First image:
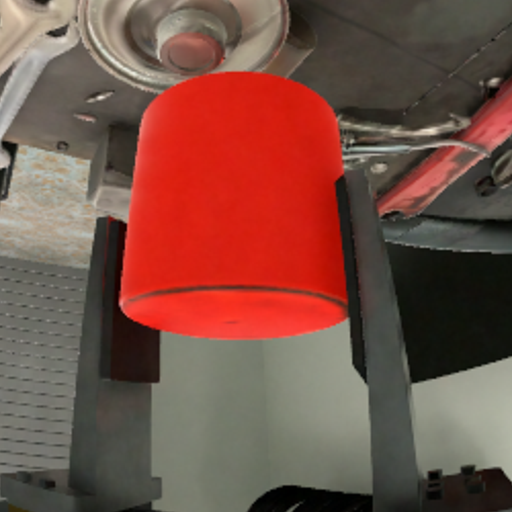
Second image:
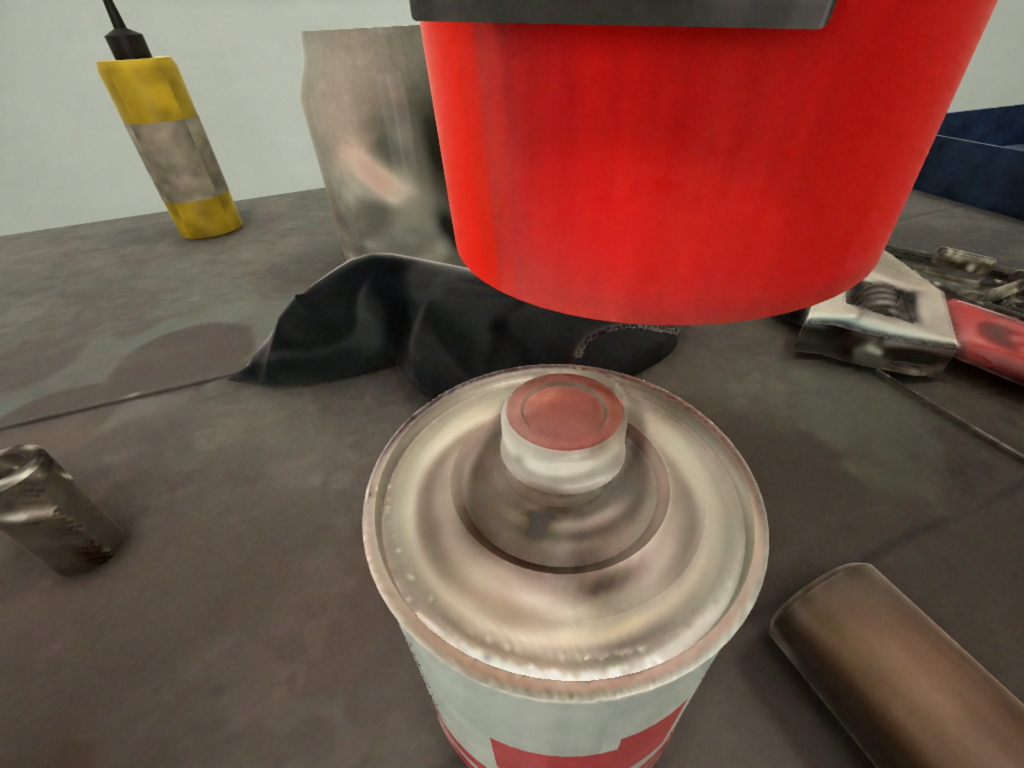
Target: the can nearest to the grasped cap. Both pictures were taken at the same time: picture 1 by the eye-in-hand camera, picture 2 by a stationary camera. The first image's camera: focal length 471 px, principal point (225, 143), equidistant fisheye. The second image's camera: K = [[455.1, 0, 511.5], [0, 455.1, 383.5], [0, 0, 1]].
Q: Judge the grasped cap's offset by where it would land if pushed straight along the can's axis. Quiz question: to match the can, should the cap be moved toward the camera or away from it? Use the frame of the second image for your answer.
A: Toward it

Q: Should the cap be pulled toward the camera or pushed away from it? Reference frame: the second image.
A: pulled

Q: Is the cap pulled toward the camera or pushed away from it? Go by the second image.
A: pushed

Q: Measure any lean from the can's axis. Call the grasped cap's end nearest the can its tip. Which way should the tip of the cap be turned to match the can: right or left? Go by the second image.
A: Left

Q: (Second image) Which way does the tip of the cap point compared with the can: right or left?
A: Right

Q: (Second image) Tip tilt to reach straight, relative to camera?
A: 3° toward the camera.

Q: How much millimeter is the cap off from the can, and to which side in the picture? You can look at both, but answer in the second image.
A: 10.4 mm to the right

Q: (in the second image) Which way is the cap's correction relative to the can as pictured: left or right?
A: Left
